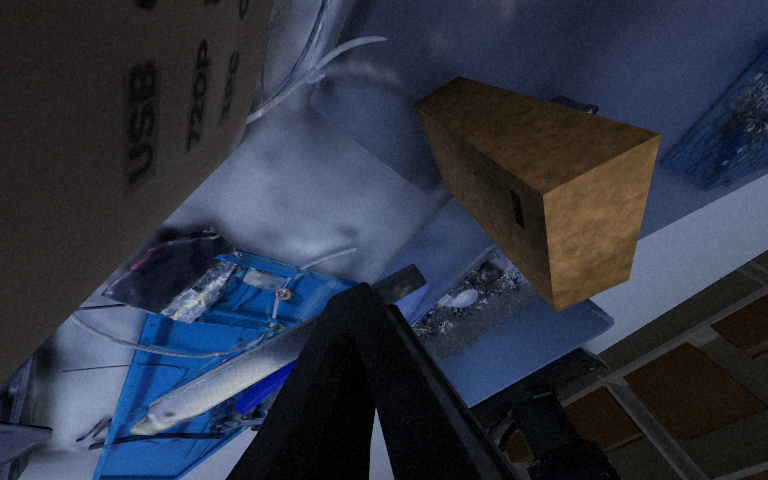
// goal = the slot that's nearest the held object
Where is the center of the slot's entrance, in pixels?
[517, 210]

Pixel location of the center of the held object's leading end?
[421, 273]

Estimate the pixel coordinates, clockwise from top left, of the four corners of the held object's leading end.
[413, 261], [426, 279], [428, 284], [415, 266]

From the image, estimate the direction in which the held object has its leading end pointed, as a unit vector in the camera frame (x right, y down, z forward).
[0.86, -0.50, -0.14]

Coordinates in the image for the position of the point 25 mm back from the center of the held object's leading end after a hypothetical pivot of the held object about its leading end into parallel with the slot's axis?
[348, 310]

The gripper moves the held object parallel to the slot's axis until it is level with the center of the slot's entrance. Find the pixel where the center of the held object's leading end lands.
[519, 223]

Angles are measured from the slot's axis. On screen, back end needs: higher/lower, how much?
Higher, 2°

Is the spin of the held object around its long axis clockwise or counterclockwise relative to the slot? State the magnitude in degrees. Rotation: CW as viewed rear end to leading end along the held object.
Counterclockwise, 1°

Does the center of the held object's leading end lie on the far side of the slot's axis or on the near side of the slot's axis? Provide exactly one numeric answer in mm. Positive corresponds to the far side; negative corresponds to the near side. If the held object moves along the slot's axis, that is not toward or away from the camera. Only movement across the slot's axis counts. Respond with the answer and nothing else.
4.0

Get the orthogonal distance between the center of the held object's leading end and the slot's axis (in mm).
5.1 mm
